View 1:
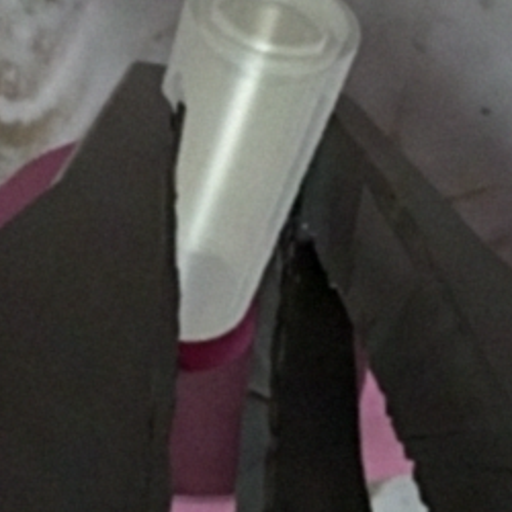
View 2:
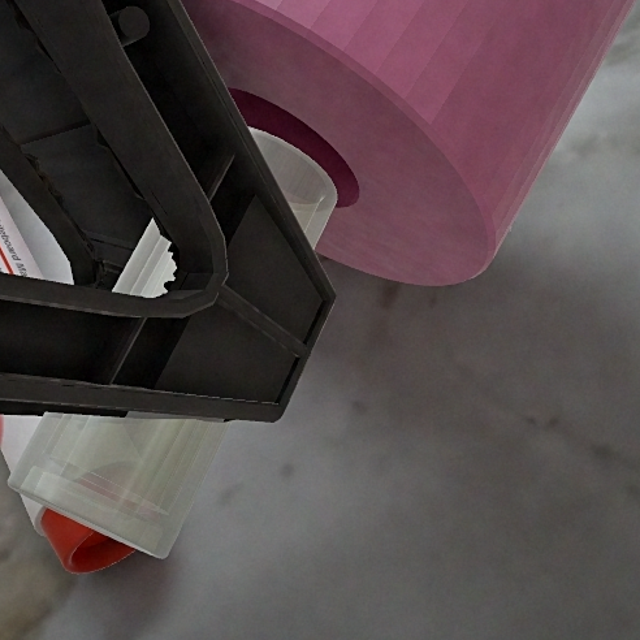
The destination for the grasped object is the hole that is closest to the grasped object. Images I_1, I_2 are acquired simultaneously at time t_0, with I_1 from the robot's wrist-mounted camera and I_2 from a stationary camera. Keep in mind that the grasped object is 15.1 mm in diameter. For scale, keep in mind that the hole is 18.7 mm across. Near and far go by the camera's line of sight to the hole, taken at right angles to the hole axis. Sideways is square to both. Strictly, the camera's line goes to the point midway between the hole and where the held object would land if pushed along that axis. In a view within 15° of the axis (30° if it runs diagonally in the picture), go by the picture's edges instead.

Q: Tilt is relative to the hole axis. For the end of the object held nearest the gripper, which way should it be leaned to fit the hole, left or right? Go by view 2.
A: left

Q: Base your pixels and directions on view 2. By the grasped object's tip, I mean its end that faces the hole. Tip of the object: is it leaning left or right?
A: Left.

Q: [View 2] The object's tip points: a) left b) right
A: a

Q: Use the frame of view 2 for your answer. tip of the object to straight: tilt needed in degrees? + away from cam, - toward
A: -3°

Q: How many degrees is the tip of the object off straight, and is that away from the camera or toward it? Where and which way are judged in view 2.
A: 3°, away from the camera
